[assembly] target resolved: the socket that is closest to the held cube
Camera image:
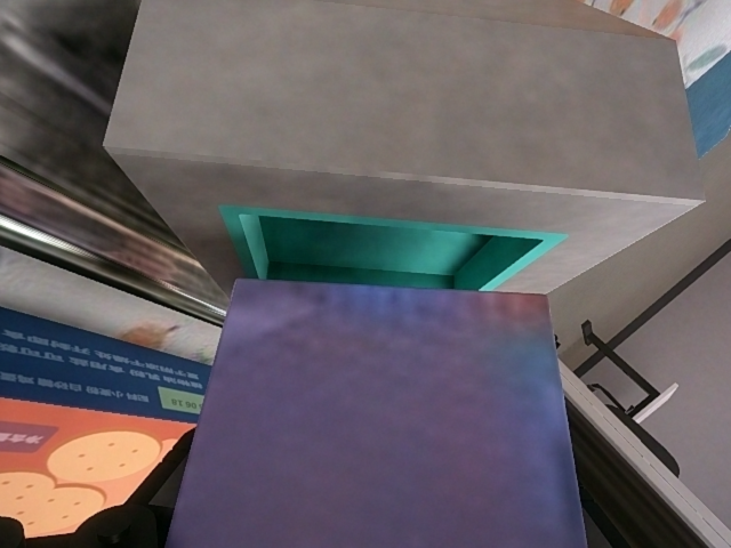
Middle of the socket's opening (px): (372,273)
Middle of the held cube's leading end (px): (378,345)
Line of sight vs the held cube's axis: 67°
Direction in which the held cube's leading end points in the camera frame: [0.06, -0.85, 0.52]
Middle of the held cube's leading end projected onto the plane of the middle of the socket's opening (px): (382,273)
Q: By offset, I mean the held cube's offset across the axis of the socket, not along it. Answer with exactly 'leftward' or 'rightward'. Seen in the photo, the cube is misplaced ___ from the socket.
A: rightward
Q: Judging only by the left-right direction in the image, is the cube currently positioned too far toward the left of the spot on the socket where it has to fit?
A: No
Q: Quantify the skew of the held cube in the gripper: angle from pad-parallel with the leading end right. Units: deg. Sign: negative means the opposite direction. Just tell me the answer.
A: -1
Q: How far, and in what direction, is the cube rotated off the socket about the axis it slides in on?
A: 5 degrees counterclockwise
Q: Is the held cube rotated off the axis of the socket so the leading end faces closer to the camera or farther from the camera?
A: Farther
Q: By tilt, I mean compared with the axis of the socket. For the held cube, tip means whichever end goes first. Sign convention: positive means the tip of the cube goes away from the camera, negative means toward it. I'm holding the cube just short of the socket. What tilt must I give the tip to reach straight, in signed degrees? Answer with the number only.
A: -14
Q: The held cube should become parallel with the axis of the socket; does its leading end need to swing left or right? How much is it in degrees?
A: 0°
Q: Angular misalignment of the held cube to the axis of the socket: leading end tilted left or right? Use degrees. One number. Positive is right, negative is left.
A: 0
